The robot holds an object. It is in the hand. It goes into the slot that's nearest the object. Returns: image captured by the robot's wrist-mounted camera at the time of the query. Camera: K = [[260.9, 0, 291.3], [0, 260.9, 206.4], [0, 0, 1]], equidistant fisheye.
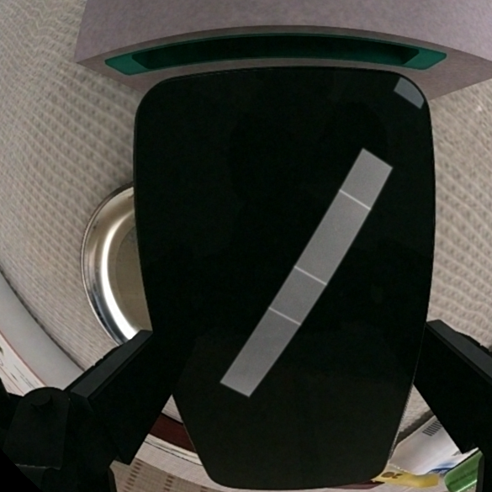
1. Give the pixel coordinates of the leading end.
[281, 69]
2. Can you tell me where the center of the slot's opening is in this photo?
[274, 46]
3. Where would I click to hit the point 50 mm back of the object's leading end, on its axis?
[287, 273]
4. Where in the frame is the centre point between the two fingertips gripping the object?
[291, 360]
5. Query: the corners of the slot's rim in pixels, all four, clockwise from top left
[127, 55], [423, 50], [402, 65], [148, 70]
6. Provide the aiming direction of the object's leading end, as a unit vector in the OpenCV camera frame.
[-0.03, -1.00, -0.07]
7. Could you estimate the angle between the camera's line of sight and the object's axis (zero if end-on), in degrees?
64°
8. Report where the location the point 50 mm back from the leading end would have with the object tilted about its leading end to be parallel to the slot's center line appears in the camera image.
[284, 267]
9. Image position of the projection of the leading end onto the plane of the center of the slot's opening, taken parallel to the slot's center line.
[280, 38]
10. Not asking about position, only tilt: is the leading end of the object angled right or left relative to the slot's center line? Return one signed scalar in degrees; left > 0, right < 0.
1
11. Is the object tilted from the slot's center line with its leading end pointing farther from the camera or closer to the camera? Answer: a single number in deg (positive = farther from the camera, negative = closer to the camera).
5
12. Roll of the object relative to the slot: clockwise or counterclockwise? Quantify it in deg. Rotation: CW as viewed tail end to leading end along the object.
counterclockwise, 1°
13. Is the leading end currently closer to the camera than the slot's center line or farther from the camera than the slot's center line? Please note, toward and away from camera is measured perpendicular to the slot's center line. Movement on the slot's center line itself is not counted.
closer
